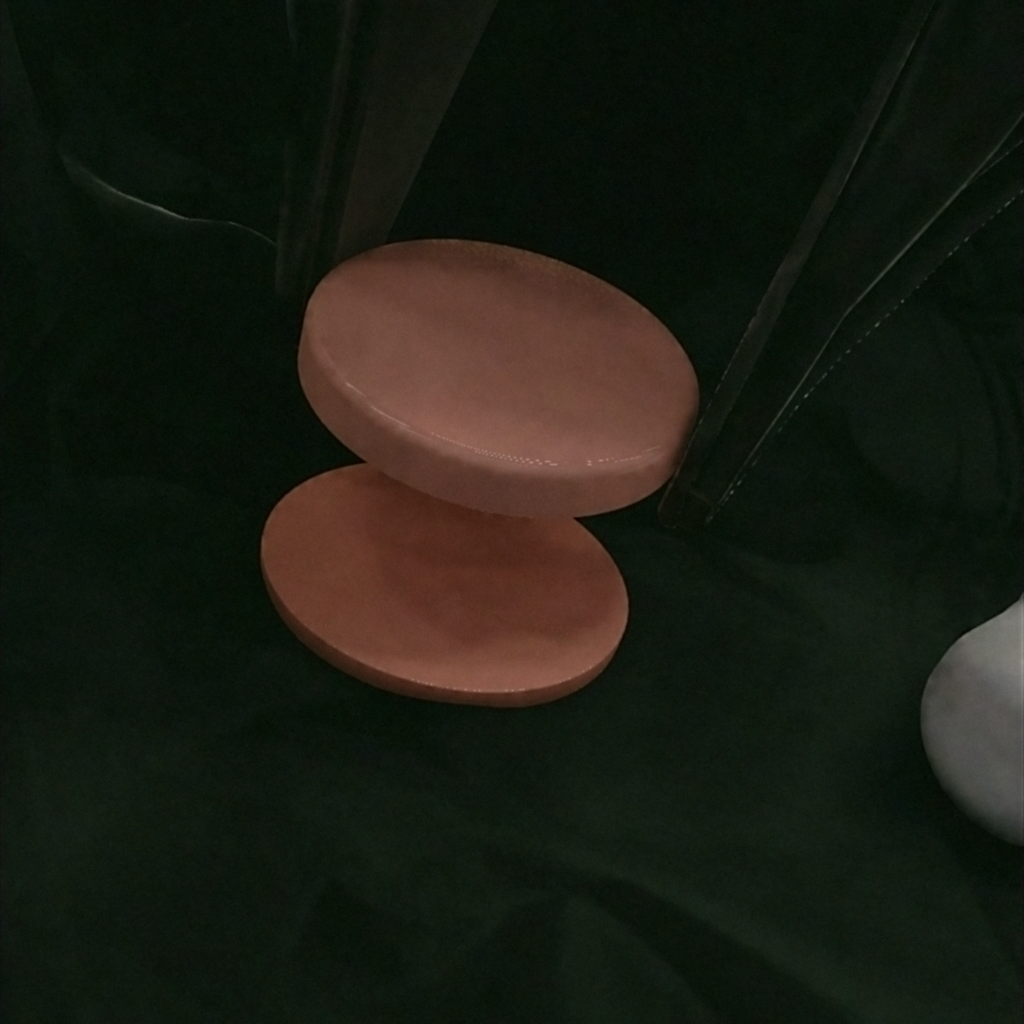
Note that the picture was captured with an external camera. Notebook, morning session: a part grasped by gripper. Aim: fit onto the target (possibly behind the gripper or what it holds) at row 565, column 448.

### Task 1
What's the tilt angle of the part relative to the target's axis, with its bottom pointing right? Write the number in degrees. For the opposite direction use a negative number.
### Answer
-1
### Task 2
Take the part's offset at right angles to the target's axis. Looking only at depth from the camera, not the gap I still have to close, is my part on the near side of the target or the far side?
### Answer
It's on the far side.
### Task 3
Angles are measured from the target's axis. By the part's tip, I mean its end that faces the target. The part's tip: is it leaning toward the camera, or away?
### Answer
away
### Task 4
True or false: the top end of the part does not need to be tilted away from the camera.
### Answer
False
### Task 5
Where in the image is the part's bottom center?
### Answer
(495, 389)
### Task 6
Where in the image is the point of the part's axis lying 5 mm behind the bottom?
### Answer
(503, 360)
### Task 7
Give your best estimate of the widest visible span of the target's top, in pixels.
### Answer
376 px
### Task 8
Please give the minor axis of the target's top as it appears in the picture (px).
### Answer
219 px
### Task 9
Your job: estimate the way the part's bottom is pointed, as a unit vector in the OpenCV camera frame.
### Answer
[-0.23, 0.76, 0.61]
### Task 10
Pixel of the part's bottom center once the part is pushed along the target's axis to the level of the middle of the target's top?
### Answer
(452, 553)
